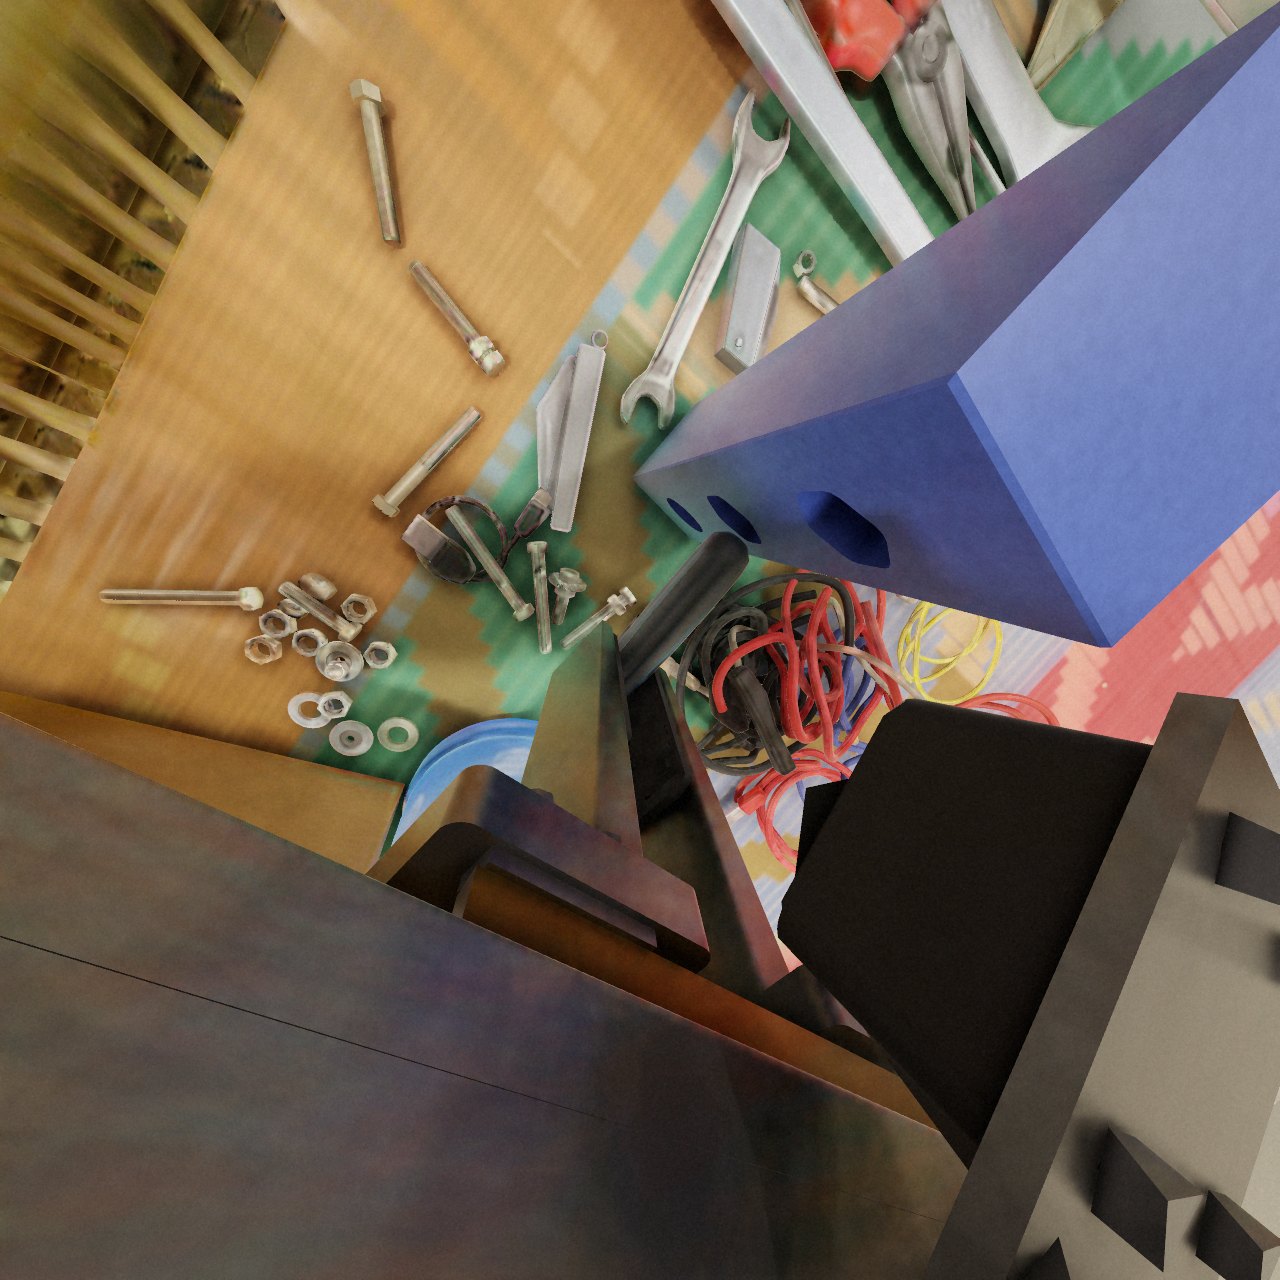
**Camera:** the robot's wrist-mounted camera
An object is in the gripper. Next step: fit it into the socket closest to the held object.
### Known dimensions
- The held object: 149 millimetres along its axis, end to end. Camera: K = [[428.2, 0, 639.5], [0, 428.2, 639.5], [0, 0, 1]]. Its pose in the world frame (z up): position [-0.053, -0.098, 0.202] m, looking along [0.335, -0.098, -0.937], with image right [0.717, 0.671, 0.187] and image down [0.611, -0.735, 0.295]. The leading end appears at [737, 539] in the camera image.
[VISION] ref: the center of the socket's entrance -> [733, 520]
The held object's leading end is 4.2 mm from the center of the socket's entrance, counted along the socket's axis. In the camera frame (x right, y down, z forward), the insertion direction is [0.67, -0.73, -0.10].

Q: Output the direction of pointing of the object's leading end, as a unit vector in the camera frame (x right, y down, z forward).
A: [0.65, -0.76, -0.06]

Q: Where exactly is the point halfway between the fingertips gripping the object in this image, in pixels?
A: [609, 674]

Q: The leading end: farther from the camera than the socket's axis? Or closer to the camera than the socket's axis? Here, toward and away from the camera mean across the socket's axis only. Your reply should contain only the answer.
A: closer

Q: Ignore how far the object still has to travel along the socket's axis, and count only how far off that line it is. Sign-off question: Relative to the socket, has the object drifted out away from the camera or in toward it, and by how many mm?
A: In toward the camera, 4 mm

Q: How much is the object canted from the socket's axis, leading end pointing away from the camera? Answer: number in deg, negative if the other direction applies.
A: +2

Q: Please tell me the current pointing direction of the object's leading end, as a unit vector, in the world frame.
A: [-0.02, 1.00, -0.04]

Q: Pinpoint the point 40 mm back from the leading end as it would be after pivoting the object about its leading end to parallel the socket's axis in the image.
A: [642, 643]

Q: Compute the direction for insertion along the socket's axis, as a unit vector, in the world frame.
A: [0.00, 1.00, 0.00]

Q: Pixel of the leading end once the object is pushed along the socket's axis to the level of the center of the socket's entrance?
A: [748, 528]

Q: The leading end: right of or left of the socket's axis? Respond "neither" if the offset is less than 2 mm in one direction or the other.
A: right

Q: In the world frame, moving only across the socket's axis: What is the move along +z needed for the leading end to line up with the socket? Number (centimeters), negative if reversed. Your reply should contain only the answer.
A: -0.5

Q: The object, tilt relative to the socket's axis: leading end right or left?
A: left

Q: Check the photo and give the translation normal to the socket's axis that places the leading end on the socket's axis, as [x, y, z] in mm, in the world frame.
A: [-3.1, 0.0, -5.3]

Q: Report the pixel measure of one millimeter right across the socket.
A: 3.4
